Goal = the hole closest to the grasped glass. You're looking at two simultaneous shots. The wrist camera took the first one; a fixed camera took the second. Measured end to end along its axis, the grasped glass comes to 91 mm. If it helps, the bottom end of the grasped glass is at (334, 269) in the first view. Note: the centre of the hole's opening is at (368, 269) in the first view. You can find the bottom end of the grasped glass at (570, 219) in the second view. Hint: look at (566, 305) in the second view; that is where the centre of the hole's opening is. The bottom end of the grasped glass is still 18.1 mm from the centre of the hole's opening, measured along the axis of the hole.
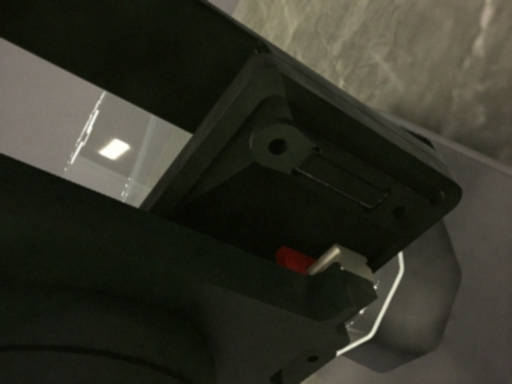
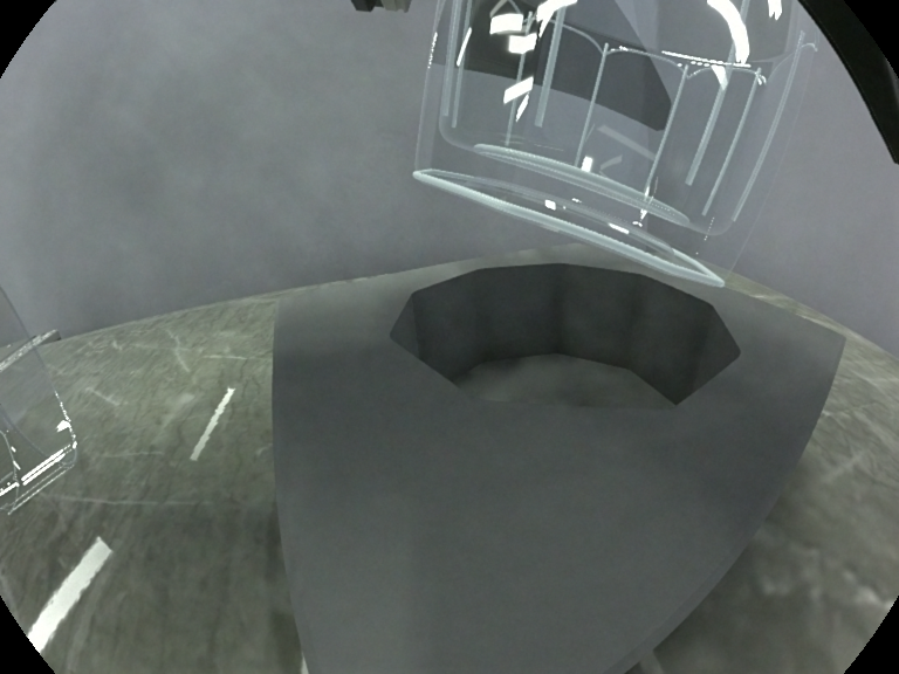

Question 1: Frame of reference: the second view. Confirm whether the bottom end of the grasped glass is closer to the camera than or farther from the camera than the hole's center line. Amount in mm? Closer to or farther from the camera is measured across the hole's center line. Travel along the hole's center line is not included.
1 mm farther

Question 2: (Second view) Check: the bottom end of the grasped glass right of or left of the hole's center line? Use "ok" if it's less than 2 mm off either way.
ok

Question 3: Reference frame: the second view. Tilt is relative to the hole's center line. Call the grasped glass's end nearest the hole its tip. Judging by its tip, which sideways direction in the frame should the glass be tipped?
Right
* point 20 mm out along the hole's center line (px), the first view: (332, 269)
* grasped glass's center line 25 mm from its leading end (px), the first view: (279, 247)
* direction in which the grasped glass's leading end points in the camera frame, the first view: [0.80, 0.36, 0.48]
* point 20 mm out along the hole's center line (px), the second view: (569, 210)
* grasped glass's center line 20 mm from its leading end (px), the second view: (599, 125)
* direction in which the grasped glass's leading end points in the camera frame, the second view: [-0.23, 0.85, 0.47]
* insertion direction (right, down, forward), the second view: [0.07, 0.90, 0.43]
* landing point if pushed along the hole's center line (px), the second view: (568, 304)
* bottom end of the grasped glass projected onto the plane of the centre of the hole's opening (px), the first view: (366, 269)

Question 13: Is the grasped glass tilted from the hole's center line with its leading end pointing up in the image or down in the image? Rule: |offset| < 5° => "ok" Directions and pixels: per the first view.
down

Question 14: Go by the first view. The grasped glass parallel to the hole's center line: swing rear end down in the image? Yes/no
yes

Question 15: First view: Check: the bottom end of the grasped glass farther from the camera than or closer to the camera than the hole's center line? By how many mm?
1 mm farther
